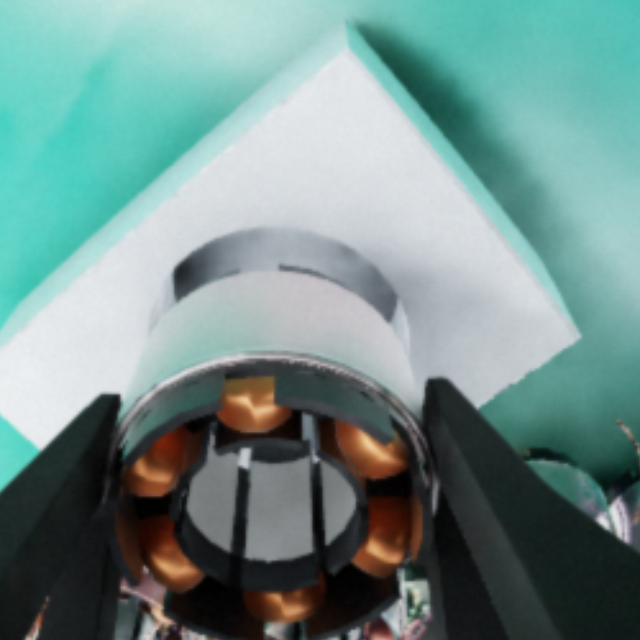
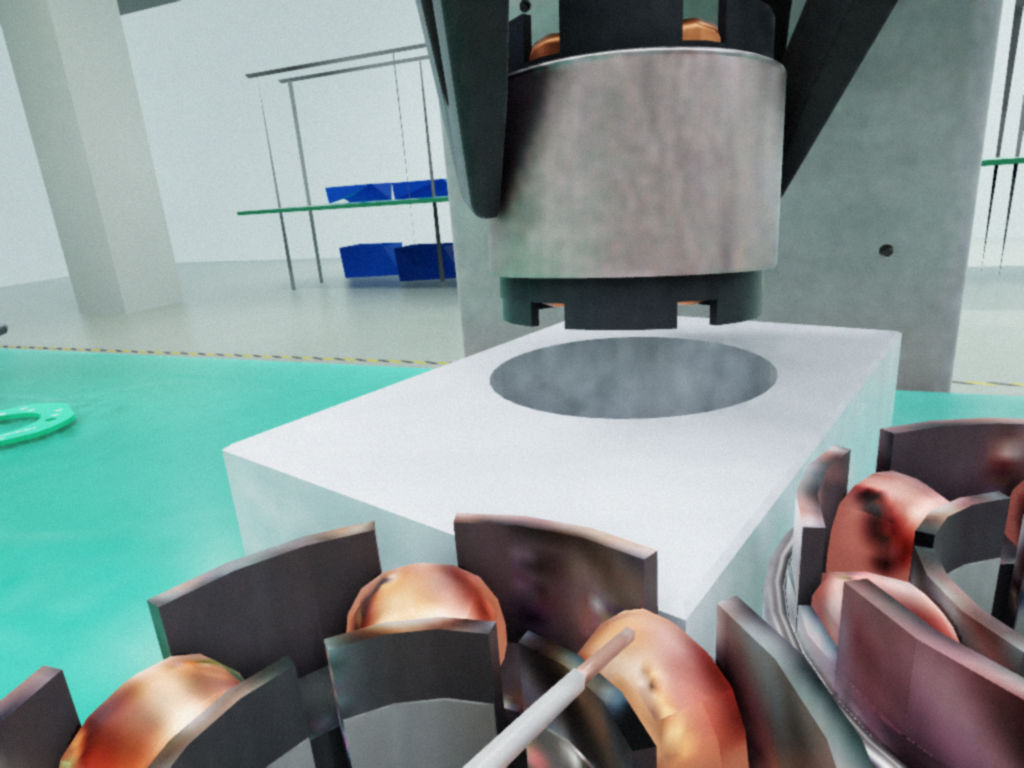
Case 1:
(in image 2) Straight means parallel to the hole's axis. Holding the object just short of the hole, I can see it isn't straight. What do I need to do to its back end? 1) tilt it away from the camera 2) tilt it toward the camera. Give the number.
2
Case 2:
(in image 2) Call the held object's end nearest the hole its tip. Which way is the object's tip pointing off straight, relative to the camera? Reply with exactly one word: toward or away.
toward
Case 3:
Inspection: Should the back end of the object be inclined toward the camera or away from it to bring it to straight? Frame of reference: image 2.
The back end should be inclined 5° toward the camera.
